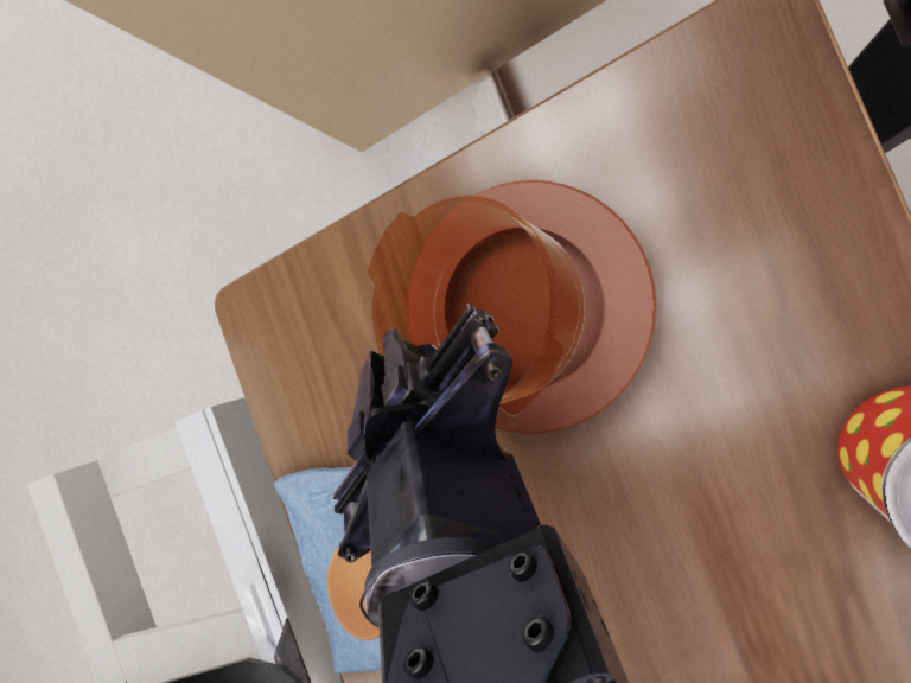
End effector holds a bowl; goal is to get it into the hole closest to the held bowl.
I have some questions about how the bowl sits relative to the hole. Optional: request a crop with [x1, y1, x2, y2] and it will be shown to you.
[350, 190, 680, 520]
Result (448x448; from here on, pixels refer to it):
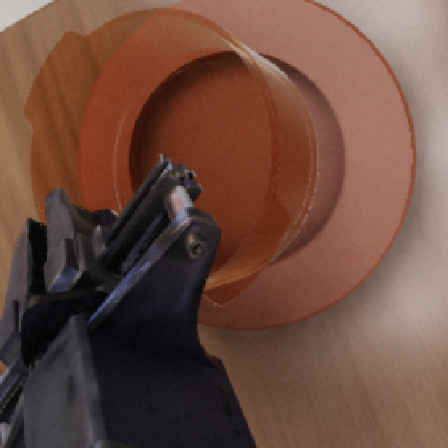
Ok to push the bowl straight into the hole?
Not yet. Tilt the bowl's tail end 12.6° right and 5.0° down in the image, pivoting on its leading end. Then slide it straight in.
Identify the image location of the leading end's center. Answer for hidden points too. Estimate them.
(205, 165)
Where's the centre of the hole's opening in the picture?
(230, 162)
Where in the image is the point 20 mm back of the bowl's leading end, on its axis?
(174, 161)
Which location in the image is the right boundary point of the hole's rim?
(345, 163)
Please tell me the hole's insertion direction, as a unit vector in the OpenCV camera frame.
[0.37, -0.09, 0.93]
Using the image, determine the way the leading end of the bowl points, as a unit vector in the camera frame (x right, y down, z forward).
[0.56, 0.01, 0.83]
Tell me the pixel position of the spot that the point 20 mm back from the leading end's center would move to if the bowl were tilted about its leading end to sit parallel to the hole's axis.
(187, 167)
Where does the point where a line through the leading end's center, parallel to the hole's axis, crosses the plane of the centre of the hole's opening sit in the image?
(228, 163)
